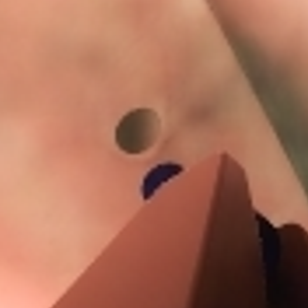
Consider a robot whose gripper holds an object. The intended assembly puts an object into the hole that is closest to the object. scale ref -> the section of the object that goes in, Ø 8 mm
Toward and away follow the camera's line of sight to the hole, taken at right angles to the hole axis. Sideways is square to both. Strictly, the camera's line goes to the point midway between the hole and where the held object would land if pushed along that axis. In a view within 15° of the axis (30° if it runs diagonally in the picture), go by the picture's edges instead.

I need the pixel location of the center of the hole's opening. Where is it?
(139, 131)
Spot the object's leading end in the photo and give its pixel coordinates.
(165, 185)
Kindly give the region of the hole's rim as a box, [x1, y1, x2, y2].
[116, 108, 161, 153]
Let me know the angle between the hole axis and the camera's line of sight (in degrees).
36 degrees
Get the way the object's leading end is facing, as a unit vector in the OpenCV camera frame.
[-0.29, -0.21, 0.93]
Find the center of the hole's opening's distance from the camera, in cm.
11.1 cm
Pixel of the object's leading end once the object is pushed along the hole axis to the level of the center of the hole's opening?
(129, 144)
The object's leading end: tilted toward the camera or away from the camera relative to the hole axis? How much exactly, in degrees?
Can't tell exactly from this view: probably between 9 degrees toward and 22 degrees away. A closer look or another angle would help.
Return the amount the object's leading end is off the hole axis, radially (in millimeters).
3.0 mm
